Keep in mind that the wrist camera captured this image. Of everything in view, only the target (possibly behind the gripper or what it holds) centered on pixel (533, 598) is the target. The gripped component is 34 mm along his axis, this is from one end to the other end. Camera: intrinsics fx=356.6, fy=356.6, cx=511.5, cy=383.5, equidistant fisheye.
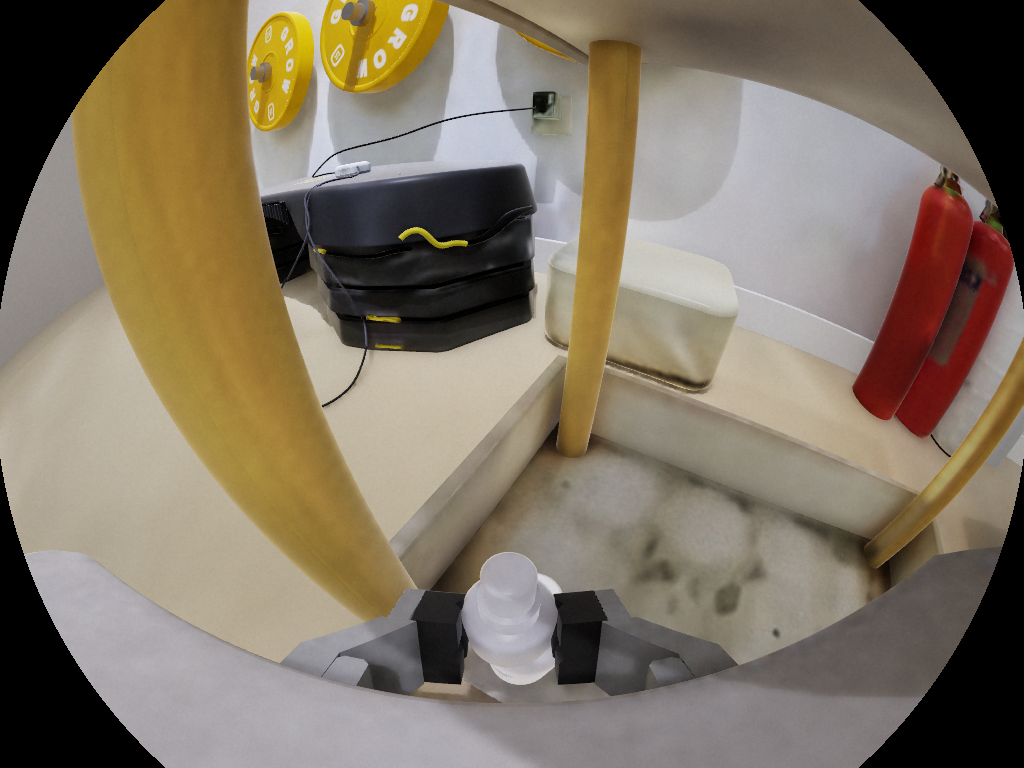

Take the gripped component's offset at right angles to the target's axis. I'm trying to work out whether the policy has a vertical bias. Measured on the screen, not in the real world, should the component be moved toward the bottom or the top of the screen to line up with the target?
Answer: Top
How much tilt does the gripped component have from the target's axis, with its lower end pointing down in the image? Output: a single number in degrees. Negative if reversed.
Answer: 6
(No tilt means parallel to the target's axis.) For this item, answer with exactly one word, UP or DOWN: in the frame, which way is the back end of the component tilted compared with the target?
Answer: UP
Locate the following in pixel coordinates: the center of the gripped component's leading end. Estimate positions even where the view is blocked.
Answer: [509, 629]
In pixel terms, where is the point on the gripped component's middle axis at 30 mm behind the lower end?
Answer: [508, 582]
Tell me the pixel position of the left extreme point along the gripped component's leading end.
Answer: [467, 628]
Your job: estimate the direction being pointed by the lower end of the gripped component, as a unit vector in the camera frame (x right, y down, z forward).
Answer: [0.00, 0.84, 0.54]
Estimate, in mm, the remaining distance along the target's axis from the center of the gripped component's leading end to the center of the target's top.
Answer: 3 mm
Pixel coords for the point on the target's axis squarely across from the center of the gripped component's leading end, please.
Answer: [533, 595]
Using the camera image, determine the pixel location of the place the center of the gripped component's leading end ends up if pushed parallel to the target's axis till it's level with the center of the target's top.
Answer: [509, 631]
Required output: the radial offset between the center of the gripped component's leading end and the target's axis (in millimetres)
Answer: 12 mm
